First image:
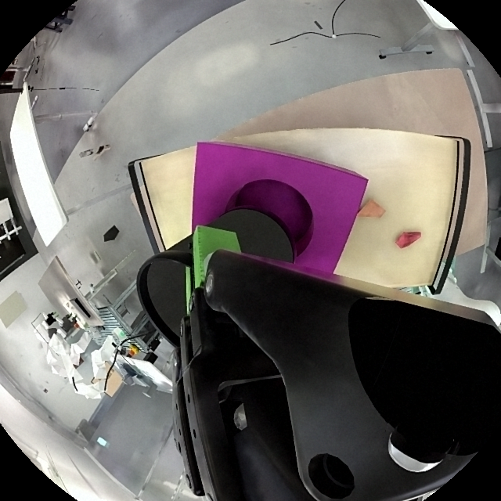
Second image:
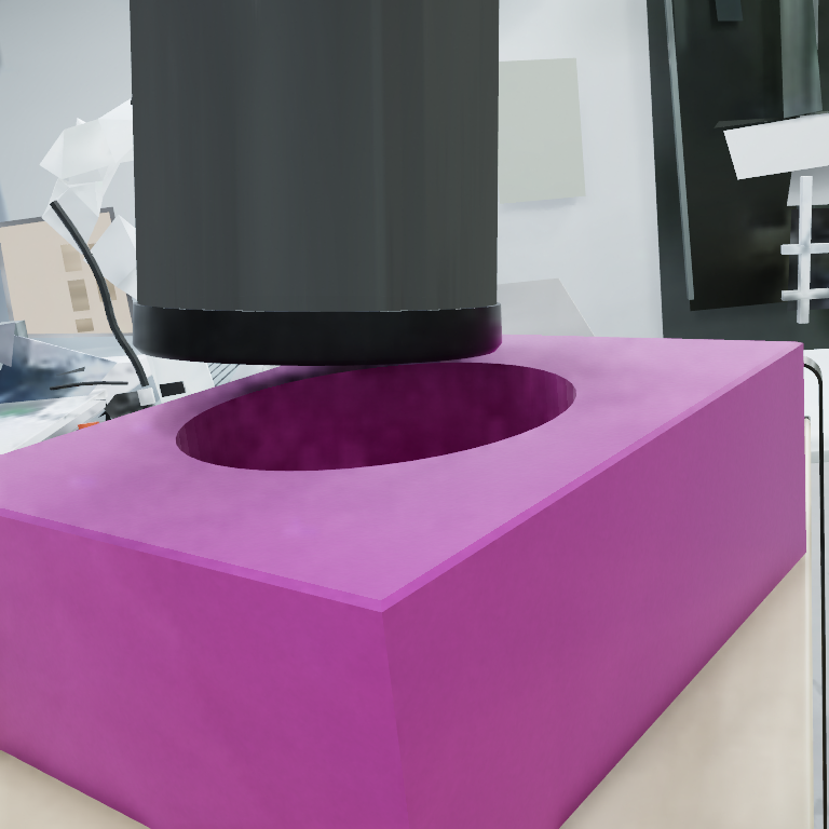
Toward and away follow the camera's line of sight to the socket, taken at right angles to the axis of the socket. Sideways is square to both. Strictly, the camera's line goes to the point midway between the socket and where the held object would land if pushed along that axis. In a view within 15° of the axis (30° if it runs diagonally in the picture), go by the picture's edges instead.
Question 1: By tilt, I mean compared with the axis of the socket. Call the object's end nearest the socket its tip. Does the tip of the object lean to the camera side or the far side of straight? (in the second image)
It leans to the camera side, by 5°.
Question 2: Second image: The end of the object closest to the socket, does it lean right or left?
It leans left.
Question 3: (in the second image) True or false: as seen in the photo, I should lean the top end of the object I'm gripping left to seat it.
True
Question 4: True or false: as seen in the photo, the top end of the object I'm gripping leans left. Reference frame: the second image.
False
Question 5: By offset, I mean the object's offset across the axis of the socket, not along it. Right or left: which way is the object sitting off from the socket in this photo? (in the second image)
left
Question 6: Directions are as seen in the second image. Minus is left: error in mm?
-10.2 mm
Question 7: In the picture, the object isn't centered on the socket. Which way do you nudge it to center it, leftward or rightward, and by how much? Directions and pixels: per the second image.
Rightward, 10.2 mm
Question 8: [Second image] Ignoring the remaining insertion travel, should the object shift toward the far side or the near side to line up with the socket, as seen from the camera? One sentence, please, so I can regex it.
It should shift toward the near side.
